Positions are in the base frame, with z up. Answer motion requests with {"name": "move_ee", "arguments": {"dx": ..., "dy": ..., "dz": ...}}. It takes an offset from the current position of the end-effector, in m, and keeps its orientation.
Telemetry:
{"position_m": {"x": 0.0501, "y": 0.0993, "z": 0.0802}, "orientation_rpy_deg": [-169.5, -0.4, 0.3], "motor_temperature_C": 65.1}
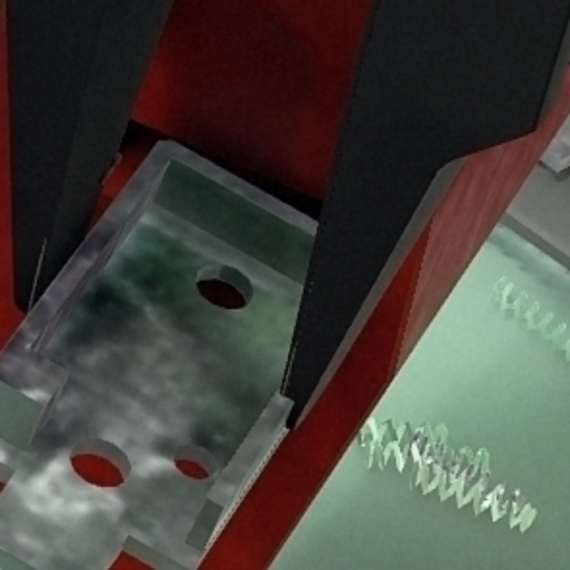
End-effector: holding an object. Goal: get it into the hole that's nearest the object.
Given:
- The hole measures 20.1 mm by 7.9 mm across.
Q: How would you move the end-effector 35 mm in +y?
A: {"name": "move_ee", "arguments": {"dx": 0.0000, "dy": 0.0350, "dz": 0.0000}}
